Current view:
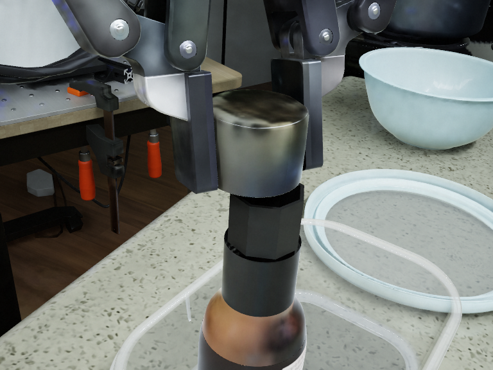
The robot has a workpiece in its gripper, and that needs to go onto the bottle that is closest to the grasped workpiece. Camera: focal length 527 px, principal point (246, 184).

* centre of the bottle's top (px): (267, 189)
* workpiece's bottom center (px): (252, 173)
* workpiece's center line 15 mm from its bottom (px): (255, 133)
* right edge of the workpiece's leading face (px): (301, 177)
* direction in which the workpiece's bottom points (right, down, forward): [-0.06, 0.86, 0.51]
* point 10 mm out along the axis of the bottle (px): (270, 164)
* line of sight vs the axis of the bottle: 59.8°
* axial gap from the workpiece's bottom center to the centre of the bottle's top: 9.4 mm
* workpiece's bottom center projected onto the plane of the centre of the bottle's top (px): (250, 196)

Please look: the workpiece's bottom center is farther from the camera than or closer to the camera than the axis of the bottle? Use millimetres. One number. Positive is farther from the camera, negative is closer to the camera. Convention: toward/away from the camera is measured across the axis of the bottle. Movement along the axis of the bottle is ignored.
-6.5

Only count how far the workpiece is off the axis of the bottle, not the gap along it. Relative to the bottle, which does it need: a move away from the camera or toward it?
away

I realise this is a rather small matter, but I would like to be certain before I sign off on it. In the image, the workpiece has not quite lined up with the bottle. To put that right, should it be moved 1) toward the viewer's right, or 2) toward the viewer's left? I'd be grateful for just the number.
1

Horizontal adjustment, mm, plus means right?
6.1 mm
